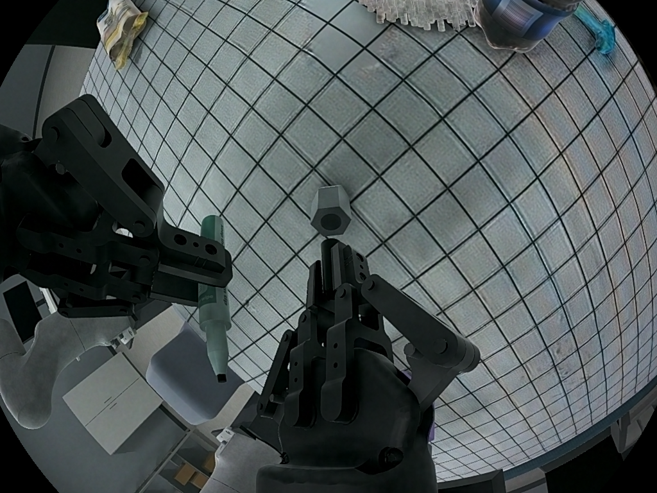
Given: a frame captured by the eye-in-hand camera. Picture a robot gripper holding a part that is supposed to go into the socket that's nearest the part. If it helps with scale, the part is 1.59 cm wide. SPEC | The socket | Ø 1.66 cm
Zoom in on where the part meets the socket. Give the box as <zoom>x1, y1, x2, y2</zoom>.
<zoom>280, 170, 410, 300</zoom>
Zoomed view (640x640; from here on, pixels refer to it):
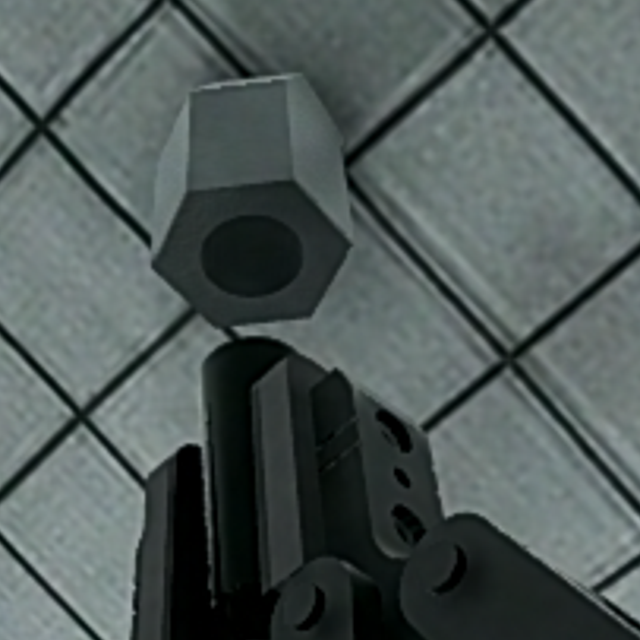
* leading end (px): (253, 375)
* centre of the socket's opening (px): (251, 257)
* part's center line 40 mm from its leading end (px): (268, 601)
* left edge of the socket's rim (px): (199, 259)
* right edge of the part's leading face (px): (307, 372)
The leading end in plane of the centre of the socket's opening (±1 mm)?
no
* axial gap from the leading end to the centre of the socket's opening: 25 mm
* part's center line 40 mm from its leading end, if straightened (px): (260, 599)
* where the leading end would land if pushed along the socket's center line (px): (249, 268)
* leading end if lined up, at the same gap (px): (255, 363)
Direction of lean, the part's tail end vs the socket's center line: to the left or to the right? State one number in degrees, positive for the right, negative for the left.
+1
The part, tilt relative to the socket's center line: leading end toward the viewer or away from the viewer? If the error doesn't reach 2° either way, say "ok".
ok
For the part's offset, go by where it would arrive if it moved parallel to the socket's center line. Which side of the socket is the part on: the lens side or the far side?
the far side
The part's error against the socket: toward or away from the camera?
Away
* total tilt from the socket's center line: 2°
